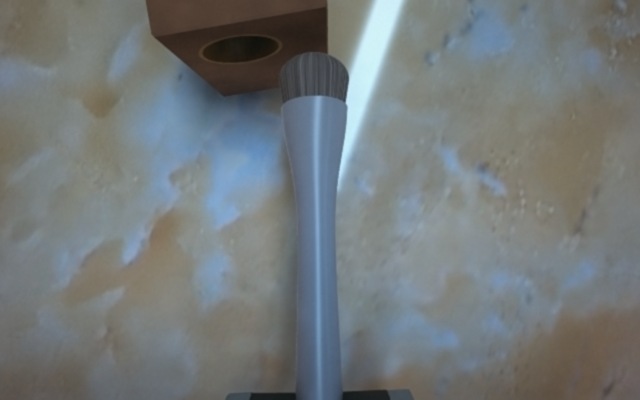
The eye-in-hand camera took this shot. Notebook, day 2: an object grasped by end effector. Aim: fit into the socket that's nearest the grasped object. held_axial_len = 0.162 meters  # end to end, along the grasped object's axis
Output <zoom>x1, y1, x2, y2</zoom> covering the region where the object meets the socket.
<zoom>60, 0, 440, 380</zoom>
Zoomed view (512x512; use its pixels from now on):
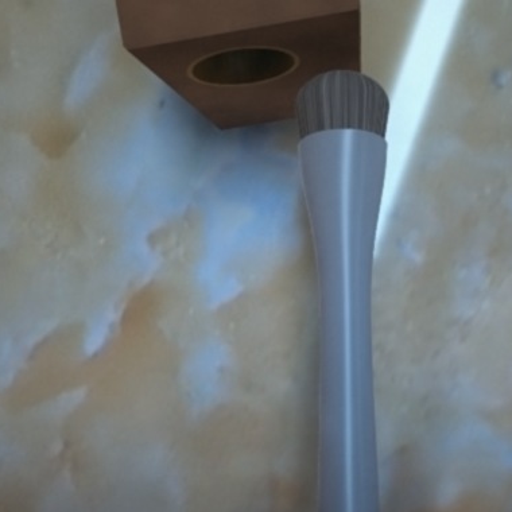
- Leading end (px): x=341, y=77
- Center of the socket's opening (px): x=244, y=67
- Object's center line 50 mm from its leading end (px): x=346, y=357
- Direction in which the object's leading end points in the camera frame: [-0.02, -0.99, 0.16]
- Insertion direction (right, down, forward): [-0.16, -0.99, -0.03]
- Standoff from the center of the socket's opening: 5.5 mm
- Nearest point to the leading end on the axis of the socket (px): x=249, y=97
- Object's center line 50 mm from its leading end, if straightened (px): x=385, y=348
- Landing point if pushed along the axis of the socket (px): x=336, y=46

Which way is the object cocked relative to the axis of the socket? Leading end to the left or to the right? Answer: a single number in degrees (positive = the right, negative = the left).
9

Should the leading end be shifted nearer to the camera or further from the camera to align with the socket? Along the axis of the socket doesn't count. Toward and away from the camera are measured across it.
Further

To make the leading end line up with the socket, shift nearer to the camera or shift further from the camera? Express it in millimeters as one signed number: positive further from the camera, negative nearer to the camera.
3.7

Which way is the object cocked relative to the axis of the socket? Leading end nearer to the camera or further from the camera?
Further

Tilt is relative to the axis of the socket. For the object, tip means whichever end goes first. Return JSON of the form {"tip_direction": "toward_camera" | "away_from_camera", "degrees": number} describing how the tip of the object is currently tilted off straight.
{"tip_direction": "away_from_camera", "degrees": 11}
